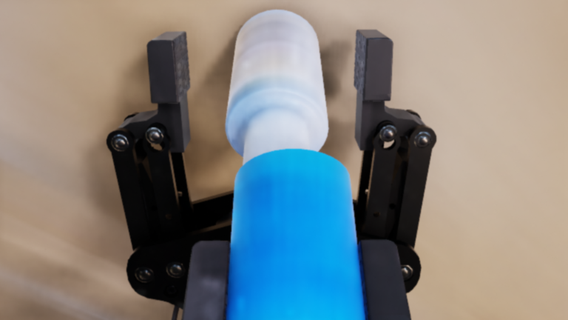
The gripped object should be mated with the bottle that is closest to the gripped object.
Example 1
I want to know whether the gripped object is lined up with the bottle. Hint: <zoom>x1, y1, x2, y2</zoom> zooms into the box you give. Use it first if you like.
<zoom>160, 20, 460, 320</zoom>
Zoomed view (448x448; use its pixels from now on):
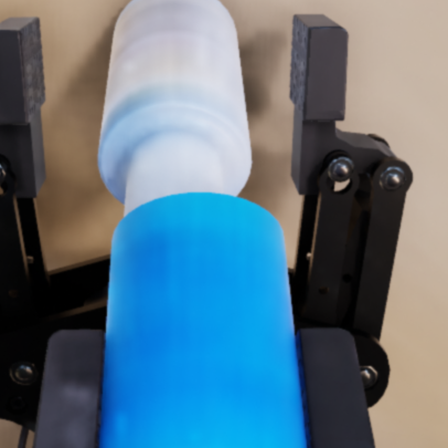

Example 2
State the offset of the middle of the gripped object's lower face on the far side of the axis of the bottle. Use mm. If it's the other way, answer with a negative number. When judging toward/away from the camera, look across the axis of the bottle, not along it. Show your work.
Leading end at [198, 245], bottle at [174, 233]
Gap along the axis ≈ 2.9 mm
Pushed straight on, it lands at [197, 232]
Its miss has a component of 1.0 px nearer to the camera
Scale that way ≈ 4.67 px/mm
Offset = 1.0 / 4.67 = 0.2 mm
Answer: -0.2

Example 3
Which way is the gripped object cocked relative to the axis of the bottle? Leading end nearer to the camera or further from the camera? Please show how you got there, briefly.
Leading end at [198, 245]
20 mm back along its center line: [200, 369]
If it were straight, that would be at [201, 354]
The difference has a component of 16.4 px further from the camera
At about 4.52 px/mm, that's 16.4 / 4.52 = 3.6 mm
Its tail end leans asin(3.6 / 20) = 10° that way, so its leading end points nearer to the camera
Answer: Nearer

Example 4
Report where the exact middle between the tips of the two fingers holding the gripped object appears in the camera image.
[200, 371]

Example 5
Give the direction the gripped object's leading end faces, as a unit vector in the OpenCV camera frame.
[-0.01, -0.80, 0.61]

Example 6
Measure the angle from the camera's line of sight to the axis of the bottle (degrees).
44

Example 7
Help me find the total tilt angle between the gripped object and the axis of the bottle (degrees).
10
